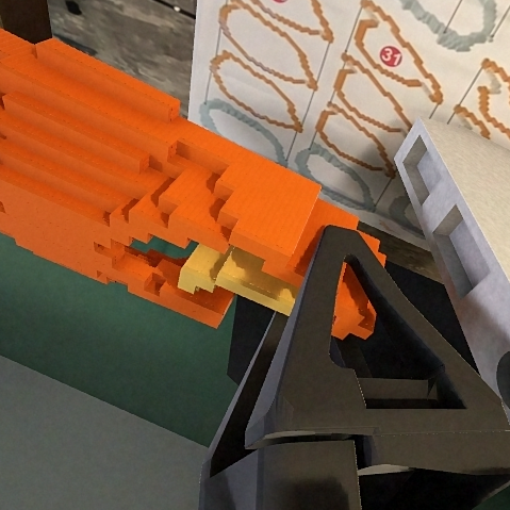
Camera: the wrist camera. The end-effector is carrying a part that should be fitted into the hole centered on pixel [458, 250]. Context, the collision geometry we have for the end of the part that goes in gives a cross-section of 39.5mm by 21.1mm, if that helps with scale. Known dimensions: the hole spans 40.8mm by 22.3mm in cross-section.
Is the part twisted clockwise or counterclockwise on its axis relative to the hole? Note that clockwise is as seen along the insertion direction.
Clockwise

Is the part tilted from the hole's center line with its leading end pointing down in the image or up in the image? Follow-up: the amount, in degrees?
18° down

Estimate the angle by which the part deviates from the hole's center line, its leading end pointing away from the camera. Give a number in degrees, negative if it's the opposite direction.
-12

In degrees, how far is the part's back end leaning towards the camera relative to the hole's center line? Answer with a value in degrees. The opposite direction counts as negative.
-12
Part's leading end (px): (377, 294)
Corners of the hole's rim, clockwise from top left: (455, 203), (491, 271), (460, 300), (432, 233)
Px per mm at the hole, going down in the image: 2.1
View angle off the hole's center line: 51°
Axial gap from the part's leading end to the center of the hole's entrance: 40.4 mm
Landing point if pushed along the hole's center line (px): (454, 301)
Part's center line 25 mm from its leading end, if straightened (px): (321, 289)
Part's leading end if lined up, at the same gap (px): (383, 238)
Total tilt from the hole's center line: 21°
